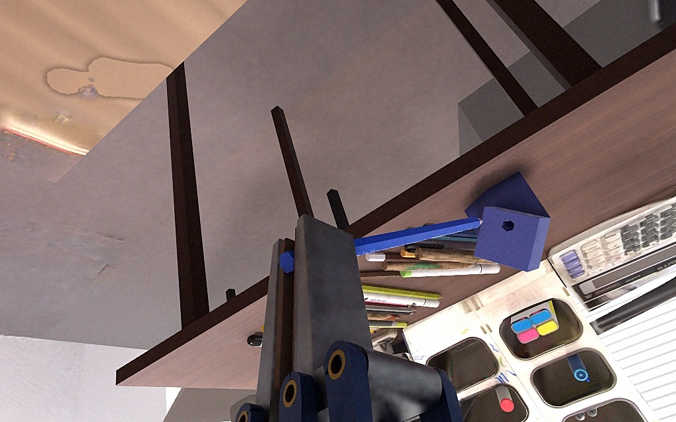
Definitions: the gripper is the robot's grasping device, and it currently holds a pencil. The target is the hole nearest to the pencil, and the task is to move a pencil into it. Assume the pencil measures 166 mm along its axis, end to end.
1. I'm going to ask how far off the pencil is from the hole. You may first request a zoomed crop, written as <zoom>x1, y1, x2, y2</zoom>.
<zoom>430, 170, 530, 270</zoom>
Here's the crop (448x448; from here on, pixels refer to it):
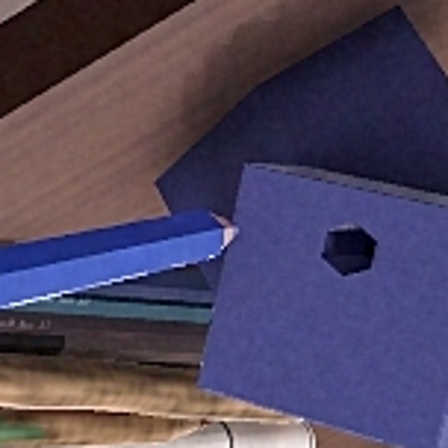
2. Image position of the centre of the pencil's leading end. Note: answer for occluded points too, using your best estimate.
x=234, y=228
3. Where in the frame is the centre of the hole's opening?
x=349, y=249
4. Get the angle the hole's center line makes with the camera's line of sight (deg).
19
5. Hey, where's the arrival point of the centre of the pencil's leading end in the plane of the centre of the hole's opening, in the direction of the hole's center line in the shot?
x=313, y=226
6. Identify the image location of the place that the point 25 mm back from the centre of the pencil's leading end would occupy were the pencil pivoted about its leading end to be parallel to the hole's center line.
x=160, y=229
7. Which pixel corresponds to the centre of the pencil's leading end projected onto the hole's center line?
x=272, y=253
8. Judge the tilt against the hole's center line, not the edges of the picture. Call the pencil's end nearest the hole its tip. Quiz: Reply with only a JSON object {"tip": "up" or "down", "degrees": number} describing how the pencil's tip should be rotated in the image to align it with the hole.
{"tip": "down", "degrees": 4}
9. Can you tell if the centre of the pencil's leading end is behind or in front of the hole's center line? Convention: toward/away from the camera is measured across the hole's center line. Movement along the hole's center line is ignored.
Behind
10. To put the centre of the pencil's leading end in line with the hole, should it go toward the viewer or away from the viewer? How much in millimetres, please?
5.1 mm toward
